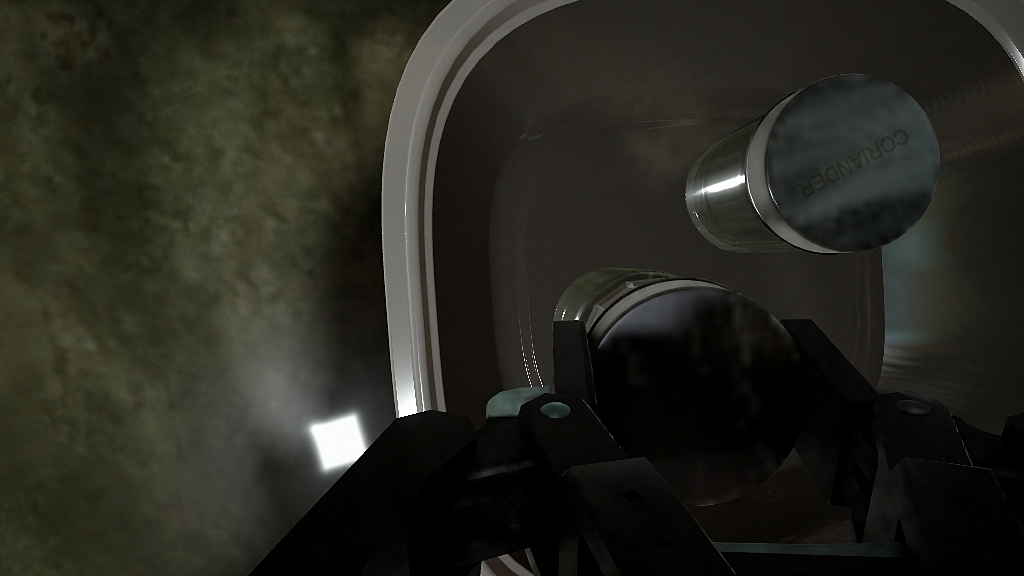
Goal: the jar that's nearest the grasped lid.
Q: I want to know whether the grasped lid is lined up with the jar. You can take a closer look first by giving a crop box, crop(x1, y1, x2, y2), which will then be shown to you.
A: crop(530, 210, 840, 520)
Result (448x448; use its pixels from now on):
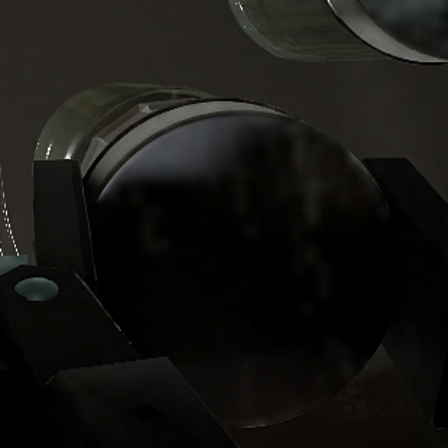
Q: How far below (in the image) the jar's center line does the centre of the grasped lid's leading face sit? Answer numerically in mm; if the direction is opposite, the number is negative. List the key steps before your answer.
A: Leading end at (217, 249), jar at (186, 208)
Gap along the axis ≈ 29.1 mm
Pushed straight on, it lands at (177, 222)
Its miss has a component of 14.0 px down in the image
Scale that way ≈ 5.79 px/mm
Offset = 14.0 / 5.79 = 2.4 mm
So: 2.4
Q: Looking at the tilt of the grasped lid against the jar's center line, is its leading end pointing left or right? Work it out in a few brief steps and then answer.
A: Leading end at (217, 249)
10 mm back along its center line: (231, 265)
If it were straight, that would be at (235, 260)
The difference has a component of 3.5 px left
At about 7.27 px/mm, that's 3.5 / 7.27 = 0.5 mm
Its rear end leans asin(0.5 / 10) = 3° that way, so its leading end points right
So: Right
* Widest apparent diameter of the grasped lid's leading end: 309 px
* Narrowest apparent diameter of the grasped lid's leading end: 299 px
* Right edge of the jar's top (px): (296, 208)
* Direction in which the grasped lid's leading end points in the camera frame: [0.03, -0.10, 0.99]
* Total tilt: 5 degrees
